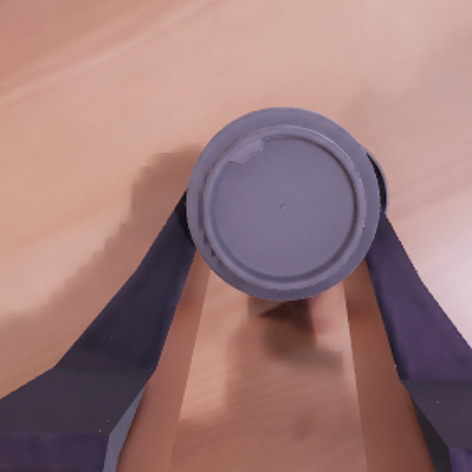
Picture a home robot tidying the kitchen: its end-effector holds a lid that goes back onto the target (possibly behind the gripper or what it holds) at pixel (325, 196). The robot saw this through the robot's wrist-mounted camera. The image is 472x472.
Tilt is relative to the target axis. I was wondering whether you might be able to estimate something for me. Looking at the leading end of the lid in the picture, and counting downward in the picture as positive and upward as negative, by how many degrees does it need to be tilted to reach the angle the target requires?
+13.1°

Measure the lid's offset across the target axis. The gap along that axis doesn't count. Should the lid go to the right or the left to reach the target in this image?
The right

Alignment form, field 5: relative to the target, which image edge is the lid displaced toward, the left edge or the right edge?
Left edge

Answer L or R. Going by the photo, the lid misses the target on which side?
L

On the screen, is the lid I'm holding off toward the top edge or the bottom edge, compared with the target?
bottom
